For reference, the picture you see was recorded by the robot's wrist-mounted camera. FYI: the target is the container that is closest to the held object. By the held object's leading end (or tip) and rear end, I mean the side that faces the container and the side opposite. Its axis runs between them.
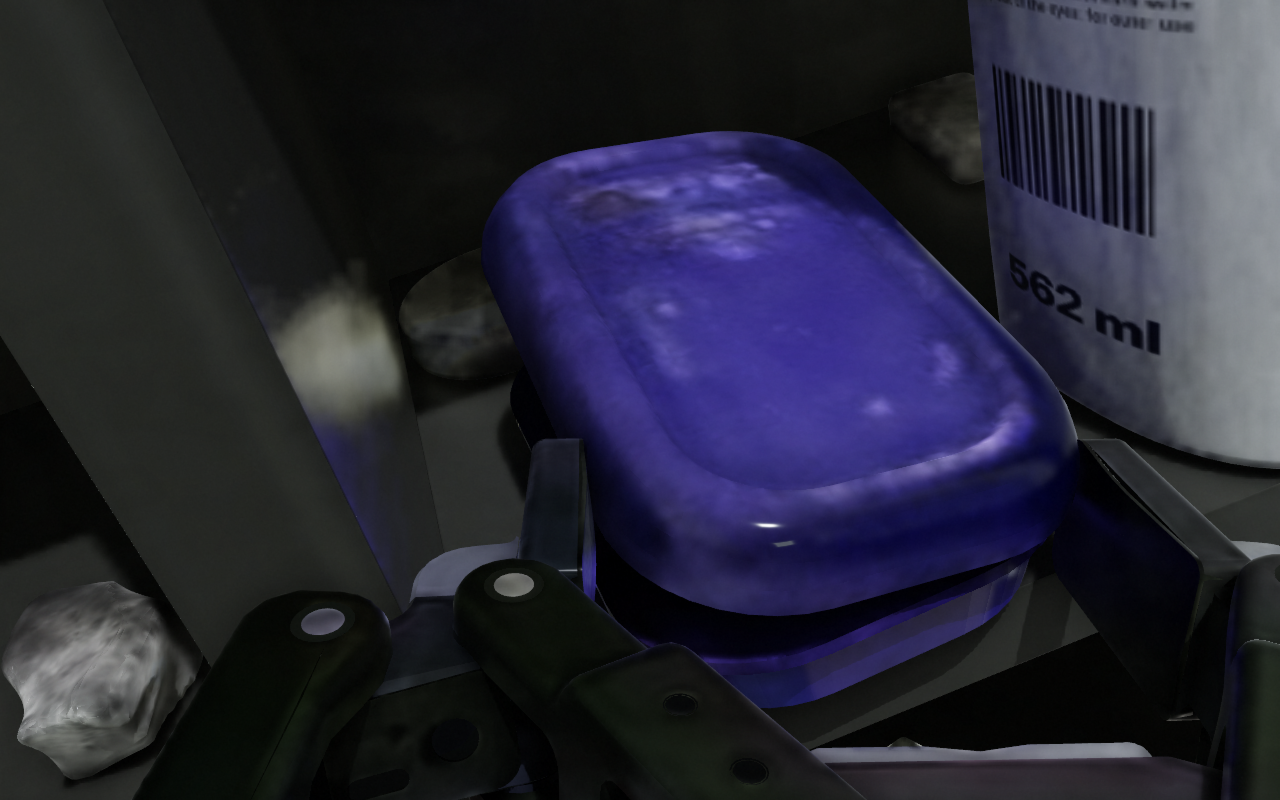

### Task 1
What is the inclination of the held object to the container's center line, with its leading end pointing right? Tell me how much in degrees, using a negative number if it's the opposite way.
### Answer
-14
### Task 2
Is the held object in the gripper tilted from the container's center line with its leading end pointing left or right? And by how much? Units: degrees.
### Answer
14 degrees left
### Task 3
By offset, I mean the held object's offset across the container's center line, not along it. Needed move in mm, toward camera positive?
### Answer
-4.0 mm
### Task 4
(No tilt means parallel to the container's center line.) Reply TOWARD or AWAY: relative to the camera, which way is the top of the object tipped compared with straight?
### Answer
TOWARD
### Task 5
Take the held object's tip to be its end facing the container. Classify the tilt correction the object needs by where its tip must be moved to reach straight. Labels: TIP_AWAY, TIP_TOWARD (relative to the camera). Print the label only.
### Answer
TIP_TOWARD
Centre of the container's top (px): [745, 417]
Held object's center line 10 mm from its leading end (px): [752, 288]
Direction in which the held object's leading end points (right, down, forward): [-0.02, 0.76, 0.65]
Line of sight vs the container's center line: 55 degrees
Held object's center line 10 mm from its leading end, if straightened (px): [735, 286]
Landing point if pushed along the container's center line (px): [766, 426]
